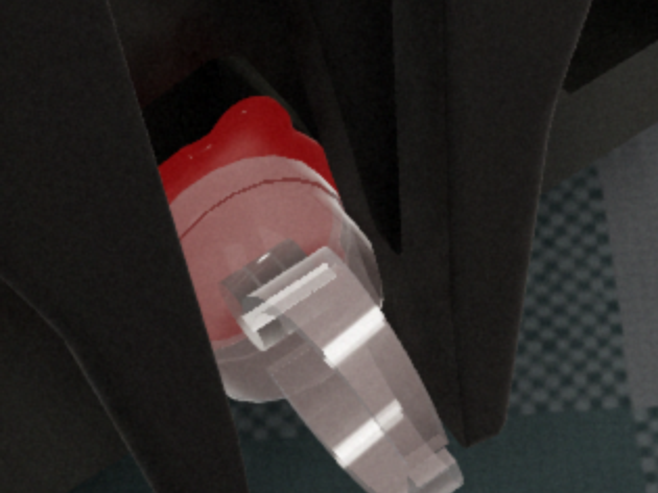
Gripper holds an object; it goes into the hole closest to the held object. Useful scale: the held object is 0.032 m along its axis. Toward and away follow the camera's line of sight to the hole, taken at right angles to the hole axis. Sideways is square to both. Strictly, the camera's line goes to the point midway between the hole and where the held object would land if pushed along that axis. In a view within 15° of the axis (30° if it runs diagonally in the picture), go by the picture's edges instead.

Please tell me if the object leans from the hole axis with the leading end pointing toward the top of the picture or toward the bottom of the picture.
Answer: up
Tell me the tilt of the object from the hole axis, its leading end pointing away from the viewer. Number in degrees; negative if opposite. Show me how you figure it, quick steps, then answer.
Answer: If it were straight, the object would be seen about 35° from end-on
It's seen about 45° from end-on
Its tail end leans 45 - 35 = 10° away from the viewer, so its leading end points toward the viewer
=> -10
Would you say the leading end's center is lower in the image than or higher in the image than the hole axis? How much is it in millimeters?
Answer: 0.2 mm lower
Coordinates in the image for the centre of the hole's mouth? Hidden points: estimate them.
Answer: (197, 210)
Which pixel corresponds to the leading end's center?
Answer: (212, 229)
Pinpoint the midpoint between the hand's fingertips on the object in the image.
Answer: (339, 473)
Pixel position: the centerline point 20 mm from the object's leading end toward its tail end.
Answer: (344, 372)
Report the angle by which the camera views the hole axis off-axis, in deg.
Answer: 35
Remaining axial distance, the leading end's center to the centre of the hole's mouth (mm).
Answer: 3.3 mm
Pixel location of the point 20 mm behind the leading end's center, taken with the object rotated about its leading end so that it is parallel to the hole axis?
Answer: (327, 340)
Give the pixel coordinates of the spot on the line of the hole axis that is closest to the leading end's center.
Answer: (215, 227)
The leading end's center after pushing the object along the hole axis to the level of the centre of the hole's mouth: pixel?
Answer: (194, 211)
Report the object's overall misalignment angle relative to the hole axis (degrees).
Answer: 10
